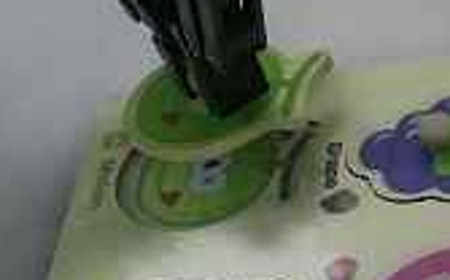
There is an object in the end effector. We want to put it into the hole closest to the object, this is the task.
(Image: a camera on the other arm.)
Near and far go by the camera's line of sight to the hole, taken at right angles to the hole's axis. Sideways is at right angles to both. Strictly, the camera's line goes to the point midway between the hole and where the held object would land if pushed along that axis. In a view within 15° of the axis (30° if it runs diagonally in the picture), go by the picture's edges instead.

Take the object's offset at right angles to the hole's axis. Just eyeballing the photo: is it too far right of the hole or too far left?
It's too far right.
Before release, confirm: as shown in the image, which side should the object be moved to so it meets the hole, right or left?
Left
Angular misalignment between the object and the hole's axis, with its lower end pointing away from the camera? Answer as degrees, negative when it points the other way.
-5
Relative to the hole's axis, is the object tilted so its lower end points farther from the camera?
no
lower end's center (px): (234, 98)
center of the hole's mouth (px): (221, 162)
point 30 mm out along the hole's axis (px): (186, 91)
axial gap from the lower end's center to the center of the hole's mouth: 19.9 mm
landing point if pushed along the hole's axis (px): (255, 145)
